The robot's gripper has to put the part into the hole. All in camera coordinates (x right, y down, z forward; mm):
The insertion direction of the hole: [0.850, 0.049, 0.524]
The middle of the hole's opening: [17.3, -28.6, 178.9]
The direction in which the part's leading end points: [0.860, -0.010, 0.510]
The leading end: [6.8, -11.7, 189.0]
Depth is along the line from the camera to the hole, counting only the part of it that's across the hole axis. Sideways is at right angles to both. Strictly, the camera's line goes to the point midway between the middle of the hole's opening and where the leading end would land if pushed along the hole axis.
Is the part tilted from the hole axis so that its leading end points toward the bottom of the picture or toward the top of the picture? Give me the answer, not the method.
Up
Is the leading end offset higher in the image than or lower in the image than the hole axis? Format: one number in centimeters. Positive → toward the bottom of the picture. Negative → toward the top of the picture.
1.92
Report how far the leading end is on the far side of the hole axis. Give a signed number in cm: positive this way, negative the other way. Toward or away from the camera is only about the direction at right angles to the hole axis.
1.11
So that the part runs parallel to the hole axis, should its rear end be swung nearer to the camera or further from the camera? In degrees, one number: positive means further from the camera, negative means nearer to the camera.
0
